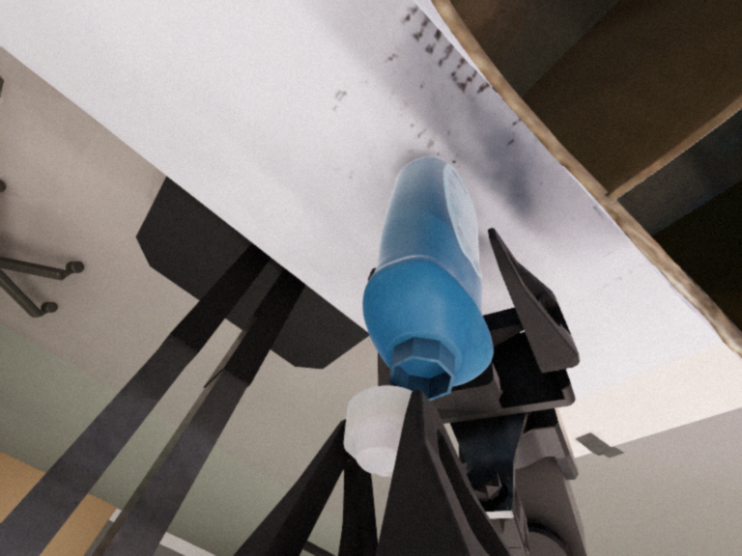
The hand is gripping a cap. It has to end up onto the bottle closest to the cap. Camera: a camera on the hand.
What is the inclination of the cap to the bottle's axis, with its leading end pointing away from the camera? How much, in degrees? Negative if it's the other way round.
1
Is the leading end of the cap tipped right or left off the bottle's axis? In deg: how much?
9 degrees left
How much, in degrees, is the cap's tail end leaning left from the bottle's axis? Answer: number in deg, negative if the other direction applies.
-9
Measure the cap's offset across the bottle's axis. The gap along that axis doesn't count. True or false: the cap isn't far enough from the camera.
False
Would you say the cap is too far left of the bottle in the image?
Yes
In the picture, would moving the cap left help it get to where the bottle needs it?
No
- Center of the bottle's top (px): (420, 379)
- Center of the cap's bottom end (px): (387, 411)
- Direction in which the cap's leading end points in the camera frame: [0.01, -0.56, 0.83]
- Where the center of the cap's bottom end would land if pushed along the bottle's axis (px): (389, 393)
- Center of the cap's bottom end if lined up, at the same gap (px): (419, 397)
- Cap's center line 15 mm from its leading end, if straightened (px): (381, 447)
